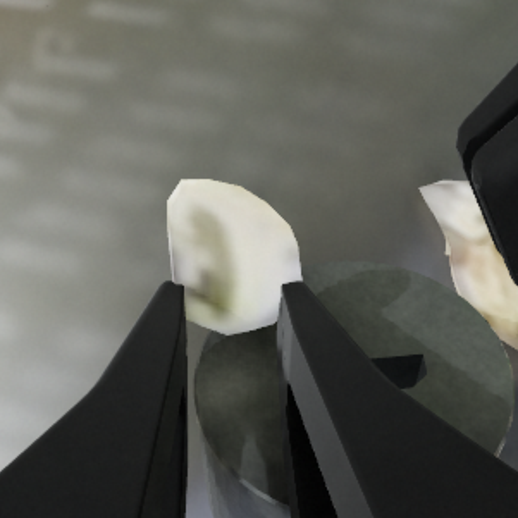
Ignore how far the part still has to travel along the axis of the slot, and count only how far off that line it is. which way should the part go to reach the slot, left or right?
right

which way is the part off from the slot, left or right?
left

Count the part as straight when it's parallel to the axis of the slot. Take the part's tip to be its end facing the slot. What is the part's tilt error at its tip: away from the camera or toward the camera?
The tip is off by 2° away from the camera.

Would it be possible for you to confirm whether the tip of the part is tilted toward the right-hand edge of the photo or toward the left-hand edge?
It is tilted toward the right-hand edge.

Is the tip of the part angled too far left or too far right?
Too far right

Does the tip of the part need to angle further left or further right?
Further left

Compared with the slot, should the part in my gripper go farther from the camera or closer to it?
It should go closer to the camera.
